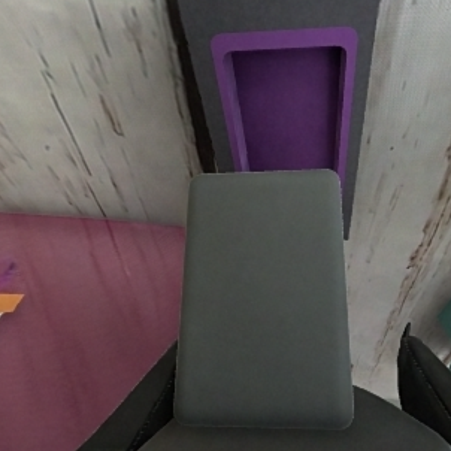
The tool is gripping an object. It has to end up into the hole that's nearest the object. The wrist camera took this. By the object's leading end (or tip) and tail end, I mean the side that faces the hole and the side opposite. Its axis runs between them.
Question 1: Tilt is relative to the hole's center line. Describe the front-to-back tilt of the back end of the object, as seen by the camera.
Leaning away from the camera
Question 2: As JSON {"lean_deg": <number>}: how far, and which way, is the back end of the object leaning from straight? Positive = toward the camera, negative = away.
{"lean_deg": -27}
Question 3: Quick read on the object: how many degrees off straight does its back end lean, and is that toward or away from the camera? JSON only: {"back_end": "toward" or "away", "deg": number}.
{"back_end": "away", "deg": 27}
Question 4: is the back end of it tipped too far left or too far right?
right
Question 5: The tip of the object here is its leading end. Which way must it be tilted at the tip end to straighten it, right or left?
right
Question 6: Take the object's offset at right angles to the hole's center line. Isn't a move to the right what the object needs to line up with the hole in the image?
Yes
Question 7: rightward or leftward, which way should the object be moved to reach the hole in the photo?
rightward
